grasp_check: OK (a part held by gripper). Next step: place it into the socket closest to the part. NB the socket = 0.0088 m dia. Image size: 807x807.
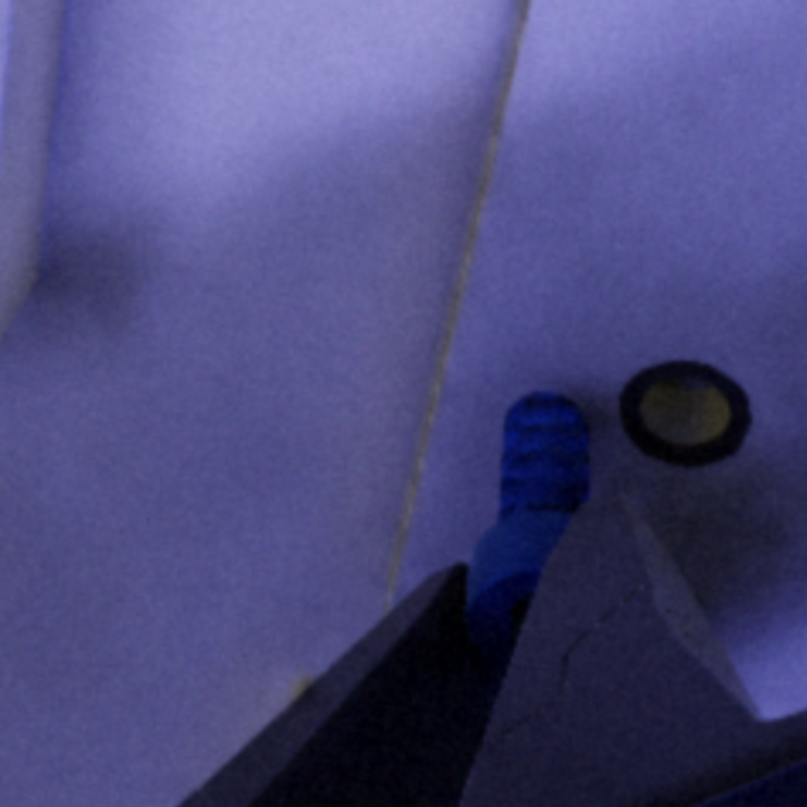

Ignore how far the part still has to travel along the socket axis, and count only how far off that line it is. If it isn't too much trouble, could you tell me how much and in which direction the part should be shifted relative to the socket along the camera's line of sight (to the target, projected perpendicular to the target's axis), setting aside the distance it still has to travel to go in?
1 mm toward the camera
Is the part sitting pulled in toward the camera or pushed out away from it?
Pushed out away from the camera, 1 mm.
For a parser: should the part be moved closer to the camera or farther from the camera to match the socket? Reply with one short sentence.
It should be moved closer to the camera.
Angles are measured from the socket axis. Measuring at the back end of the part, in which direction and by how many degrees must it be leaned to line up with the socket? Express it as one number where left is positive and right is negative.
+5°
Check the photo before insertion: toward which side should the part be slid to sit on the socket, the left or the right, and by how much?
The right, 13 mm
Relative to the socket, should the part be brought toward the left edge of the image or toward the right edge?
It should be brought toward the right edge.
